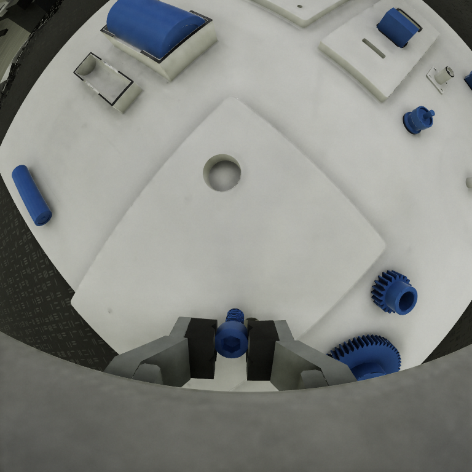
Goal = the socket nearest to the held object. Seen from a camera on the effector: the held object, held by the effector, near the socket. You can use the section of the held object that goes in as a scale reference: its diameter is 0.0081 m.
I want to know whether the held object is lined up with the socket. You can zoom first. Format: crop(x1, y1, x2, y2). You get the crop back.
crop(180, 270, 280, 370)
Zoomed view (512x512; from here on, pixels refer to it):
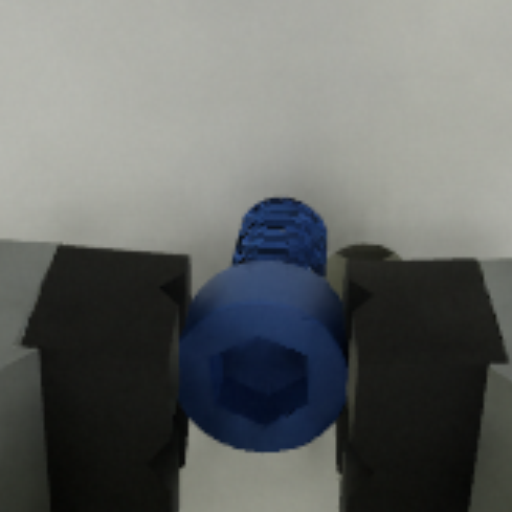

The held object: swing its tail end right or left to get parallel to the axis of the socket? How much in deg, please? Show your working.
Leading end at (283, 235)
20 mm back along its center line: (268, 331)
If it were straight, that would be at (265, 347)
The difference has a component of 2.0 px right
At about 13.09 px/mm, that's 2.0 / 13.09 = 0.2 mm
Its tail end leans asin(0.2 / 20) = 1° that way, so its leading end points left
=> left, 1 deg

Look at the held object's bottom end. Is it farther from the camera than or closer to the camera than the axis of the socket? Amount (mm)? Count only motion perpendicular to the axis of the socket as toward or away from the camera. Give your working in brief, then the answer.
Leading end at (283, 235), socket at (364, 286)
Gap along the axis ≈ 1.5 mm
Pushed straight in, it lands at (285, 228)
Its miss has a component of 51.4 px closer to the camera
Scale that way ≈ 9.26 px/mm
Offset = 51.4 / 9.26 = 5.6 mm
=> closer, 5.6 mm

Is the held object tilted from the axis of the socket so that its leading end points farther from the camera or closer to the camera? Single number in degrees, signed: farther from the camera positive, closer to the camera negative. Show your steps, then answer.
If it were straight, the held object would be seen about 27° from end-on
It's seen about 22° from end-on
Its tail end leans 27 - 22 = 5° closer to the camera, so its leading end points farther from the camera
=> 5
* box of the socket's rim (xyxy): [317, 245, 412, 326]
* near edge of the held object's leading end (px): (286, 194)
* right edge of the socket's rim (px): (412, 289)
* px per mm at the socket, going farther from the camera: 9.1
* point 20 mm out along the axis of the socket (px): (362, 403)
